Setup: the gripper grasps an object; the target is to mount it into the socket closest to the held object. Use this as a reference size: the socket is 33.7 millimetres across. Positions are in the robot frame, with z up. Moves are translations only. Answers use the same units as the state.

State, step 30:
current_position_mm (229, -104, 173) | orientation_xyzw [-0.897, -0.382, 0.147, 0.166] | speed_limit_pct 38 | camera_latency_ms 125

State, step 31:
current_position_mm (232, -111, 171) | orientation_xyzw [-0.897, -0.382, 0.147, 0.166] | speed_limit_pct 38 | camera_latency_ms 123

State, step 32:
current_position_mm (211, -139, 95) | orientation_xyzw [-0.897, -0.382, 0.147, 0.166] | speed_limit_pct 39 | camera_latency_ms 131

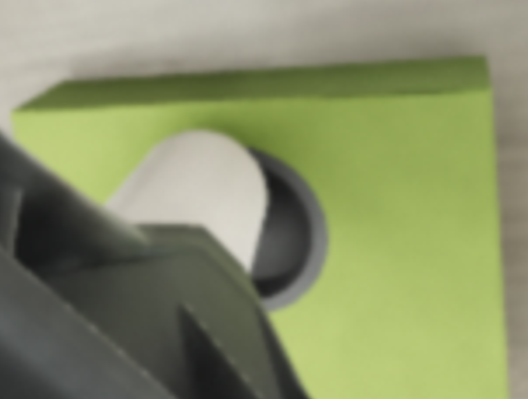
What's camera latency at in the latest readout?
131 ms

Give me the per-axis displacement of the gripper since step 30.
(-18, -35, -78)

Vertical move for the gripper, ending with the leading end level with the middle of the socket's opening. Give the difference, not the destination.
(0, 0, -3)
